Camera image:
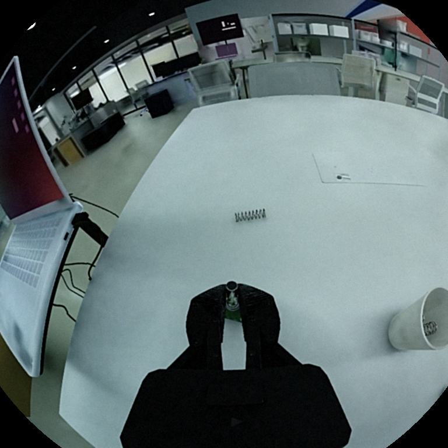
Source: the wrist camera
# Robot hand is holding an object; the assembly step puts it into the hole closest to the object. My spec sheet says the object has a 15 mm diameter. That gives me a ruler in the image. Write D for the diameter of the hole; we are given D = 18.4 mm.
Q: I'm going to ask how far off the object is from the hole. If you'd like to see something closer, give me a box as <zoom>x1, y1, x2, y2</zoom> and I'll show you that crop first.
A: <zoom>180, 250, 280, 350</zoom>
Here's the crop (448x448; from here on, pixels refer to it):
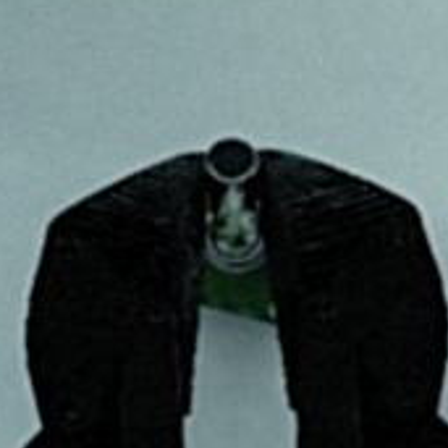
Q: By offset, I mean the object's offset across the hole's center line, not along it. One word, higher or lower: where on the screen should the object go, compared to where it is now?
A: higher
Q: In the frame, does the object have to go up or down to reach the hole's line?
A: It has to go up in the frame.
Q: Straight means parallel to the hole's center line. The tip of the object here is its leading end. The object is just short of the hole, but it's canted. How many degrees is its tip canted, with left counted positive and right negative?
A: +11°
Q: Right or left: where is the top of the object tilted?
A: right
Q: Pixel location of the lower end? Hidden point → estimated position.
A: [235, 238]
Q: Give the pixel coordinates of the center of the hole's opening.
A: [238, 234]
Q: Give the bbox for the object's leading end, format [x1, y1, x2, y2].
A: [206, 211, 264, 266]
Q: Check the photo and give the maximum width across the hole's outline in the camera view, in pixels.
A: 68 px
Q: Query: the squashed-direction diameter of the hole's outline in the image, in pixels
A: 64 px
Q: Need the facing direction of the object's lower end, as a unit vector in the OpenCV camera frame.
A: [0.05, 0.64, 0.77]
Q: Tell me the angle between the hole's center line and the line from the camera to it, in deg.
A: 18°
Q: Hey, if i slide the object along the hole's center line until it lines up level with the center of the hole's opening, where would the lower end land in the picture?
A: [240, 245]
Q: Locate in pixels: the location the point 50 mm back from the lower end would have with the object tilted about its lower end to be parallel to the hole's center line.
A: [187, 183]
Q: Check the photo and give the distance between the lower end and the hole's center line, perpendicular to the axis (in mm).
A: 3 mm
